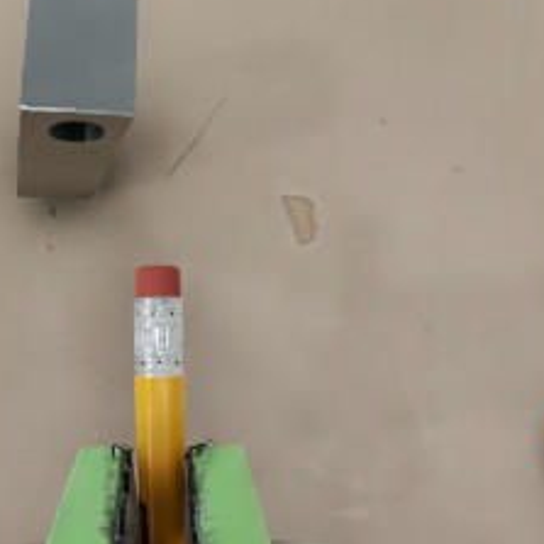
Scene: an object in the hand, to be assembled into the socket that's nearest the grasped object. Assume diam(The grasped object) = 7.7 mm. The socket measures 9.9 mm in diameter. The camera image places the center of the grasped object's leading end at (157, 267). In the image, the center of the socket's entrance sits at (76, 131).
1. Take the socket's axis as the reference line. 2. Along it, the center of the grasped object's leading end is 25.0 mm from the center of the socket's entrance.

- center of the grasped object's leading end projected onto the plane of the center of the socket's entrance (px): (157, 117)
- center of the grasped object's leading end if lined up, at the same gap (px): (72, 273)

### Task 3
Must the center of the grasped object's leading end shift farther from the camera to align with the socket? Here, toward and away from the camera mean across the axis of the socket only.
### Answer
yes

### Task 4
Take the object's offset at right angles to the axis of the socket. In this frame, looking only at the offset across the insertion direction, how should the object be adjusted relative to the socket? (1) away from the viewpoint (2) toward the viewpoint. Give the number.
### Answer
1
